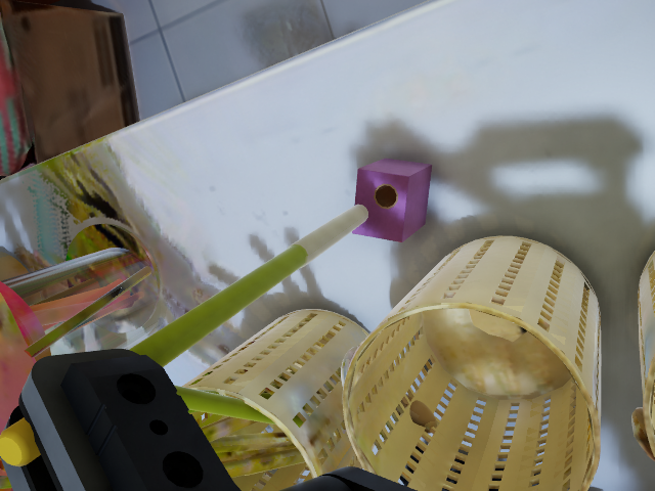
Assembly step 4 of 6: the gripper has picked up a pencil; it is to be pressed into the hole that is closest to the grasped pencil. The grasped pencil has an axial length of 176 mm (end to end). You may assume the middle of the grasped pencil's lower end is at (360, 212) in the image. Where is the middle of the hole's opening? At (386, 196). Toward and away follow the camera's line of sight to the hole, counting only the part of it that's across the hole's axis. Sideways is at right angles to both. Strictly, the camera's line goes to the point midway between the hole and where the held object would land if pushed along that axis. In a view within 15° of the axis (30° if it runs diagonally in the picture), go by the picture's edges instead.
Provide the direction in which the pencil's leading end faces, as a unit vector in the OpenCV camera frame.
[0.36, -0.26, 0.90]
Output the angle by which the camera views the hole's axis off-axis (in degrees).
20
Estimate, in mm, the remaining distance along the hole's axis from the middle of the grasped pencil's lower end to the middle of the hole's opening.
20 mm
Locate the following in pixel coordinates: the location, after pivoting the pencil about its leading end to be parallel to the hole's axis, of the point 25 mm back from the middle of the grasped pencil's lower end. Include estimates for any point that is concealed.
(336, 226)
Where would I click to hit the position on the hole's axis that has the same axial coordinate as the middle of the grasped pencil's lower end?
(369, 205)
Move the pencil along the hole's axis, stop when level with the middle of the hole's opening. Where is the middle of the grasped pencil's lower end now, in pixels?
(377, 203)
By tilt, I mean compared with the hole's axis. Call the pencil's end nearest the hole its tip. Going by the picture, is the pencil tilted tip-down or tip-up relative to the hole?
tip-up
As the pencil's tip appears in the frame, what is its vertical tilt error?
Tip tilted up
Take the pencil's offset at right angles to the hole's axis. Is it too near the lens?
No
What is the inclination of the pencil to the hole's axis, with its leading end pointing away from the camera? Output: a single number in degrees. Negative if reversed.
1
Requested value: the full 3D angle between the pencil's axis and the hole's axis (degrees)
2
